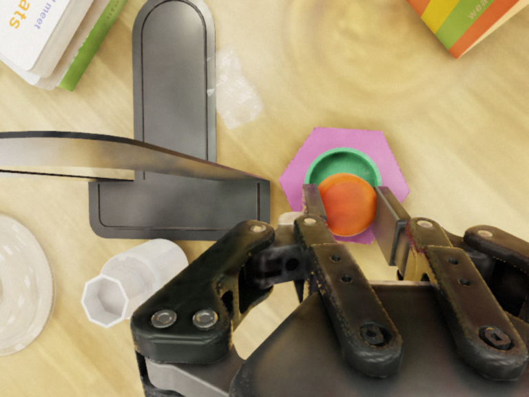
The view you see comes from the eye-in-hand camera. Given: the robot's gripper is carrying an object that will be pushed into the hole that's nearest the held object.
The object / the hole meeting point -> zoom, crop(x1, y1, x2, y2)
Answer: crop(270, 110, 430, 270)
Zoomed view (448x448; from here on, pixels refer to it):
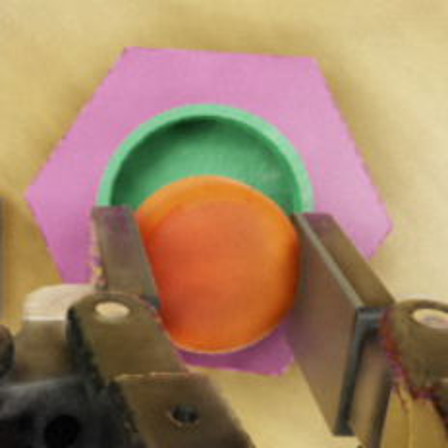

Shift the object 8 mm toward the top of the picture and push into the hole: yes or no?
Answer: No. Tilt the object's rear end 10 degrees to the left and 10 degrees toward the top of the picture, pivoting on its leading end. Then make that move, and push it straight in.

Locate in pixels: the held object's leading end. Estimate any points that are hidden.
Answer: (201, 256)

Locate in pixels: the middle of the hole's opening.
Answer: (202, 210)

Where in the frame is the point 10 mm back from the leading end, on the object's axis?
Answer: (214, 270)

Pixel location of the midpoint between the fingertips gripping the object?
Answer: (203, 260)

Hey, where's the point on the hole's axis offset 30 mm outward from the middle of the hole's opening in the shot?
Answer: (213, 210)

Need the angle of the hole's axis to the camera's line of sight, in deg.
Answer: 3

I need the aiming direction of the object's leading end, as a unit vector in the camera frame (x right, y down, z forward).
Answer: [0.00, -0.22, 0.98]

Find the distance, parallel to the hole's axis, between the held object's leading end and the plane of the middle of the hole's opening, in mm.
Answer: Unclear from nearly end-on: probably 0 to 17 mm. A look from the side would settle it.

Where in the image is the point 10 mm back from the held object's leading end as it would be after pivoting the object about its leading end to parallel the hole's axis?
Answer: (204, 259)

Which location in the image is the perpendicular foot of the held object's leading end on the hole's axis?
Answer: (205, 210)

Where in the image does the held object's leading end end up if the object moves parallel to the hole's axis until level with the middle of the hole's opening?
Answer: (199, 254)
